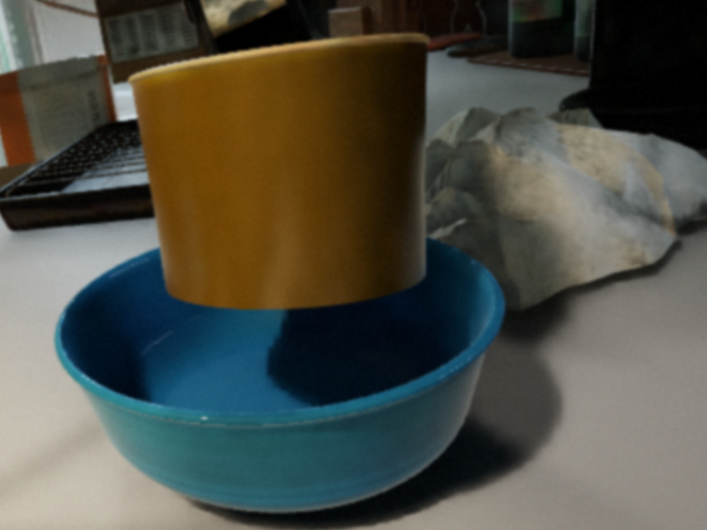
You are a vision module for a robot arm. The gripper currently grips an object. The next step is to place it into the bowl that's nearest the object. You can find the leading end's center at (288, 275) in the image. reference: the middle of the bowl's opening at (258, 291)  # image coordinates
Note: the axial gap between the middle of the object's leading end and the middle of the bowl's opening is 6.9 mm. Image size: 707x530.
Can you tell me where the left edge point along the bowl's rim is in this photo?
(68, 310)

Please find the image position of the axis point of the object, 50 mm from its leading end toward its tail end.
(274, 83)

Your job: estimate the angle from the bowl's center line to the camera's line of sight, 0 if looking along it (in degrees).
65.3°

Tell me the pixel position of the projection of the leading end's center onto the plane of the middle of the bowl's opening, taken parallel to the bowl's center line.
(291, 299)

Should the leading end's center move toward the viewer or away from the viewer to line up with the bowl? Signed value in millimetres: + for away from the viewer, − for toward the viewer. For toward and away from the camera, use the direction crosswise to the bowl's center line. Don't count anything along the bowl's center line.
6.9

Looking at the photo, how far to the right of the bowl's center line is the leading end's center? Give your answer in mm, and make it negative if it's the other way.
8.5

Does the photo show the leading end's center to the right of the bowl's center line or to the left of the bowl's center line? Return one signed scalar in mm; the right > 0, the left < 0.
8.5

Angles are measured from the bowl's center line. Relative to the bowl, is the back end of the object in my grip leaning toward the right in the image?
Yes

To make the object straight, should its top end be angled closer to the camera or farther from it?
It should be angled closer to the camera.

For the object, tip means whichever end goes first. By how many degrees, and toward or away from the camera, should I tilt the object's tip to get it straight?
8.9 degrees, away from the camera.
